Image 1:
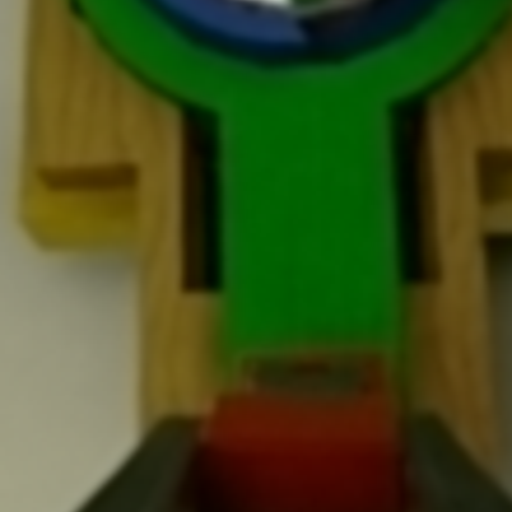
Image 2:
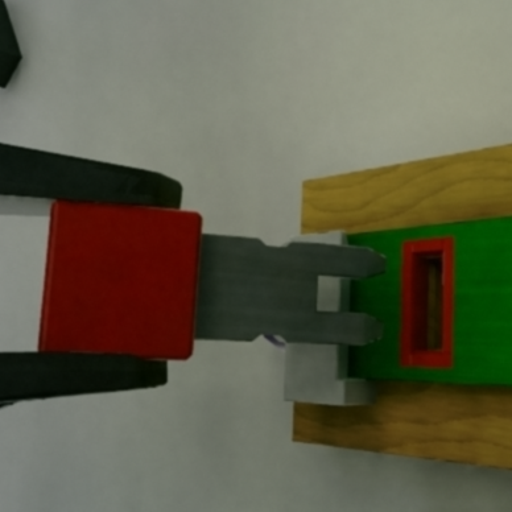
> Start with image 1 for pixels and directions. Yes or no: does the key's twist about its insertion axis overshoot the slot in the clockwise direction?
Yes
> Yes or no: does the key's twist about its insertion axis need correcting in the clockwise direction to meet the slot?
No
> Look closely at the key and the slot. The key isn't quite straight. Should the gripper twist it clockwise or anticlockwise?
anticlockwise
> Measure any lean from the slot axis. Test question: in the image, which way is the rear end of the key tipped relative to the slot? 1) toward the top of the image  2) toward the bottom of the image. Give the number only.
2
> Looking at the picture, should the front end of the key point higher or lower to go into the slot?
lower
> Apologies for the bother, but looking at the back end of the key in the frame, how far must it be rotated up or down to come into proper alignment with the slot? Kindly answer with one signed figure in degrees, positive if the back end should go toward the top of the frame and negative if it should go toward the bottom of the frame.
+25°
